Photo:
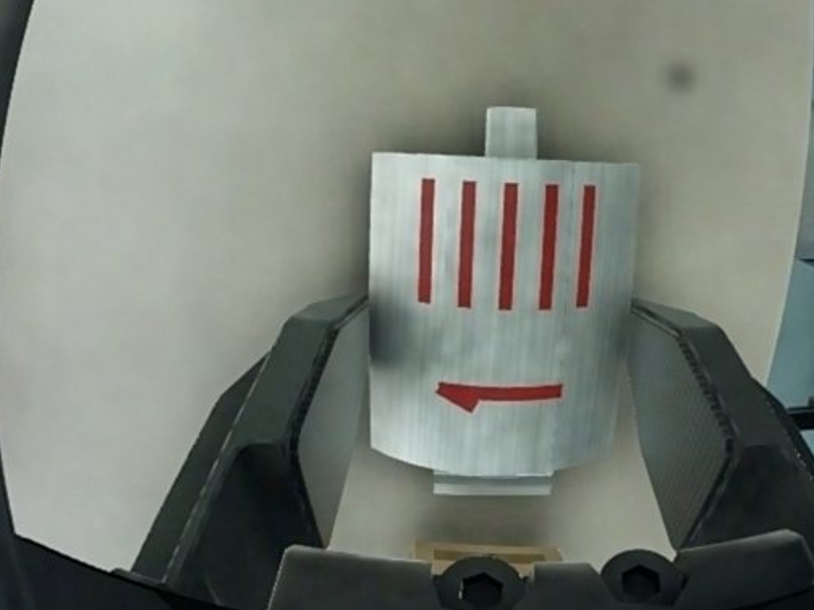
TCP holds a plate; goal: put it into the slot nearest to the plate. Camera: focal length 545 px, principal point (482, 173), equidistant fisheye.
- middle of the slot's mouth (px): (490, 557)
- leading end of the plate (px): (491, 491)
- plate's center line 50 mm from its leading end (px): (505, 260)
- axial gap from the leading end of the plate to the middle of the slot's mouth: 17.3 mm
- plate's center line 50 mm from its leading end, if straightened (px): (530, 258)
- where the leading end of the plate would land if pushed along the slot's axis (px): (479, 555)
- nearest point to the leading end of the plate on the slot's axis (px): (503, 493)
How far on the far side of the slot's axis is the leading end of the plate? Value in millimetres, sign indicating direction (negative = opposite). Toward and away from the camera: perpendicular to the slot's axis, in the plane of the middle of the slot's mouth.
+0.2
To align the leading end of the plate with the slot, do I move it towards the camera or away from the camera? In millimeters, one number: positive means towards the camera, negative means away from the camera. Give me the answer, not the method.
+0.2
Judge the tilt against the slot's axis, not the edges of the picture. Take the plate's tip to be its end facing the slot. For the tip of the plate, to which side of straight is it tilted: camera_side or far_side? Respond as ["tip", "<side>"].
["tip", "far_side"]
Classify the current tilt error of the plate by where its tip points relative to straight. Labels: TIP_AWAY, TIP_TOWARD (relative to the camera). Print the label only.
TIP_AWAY
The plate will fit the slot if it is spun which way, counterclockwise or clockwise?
counterclockwise
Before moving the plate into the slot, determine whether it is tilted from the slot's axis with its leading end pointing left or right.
right
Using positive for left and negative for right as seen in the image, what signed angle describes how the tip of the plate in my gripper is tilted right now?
-5°
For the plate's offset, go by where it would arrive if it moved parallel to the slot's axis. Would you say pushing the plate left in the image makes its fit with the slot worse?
Yes
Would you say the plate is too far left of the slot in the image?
Yes
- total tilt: 9°
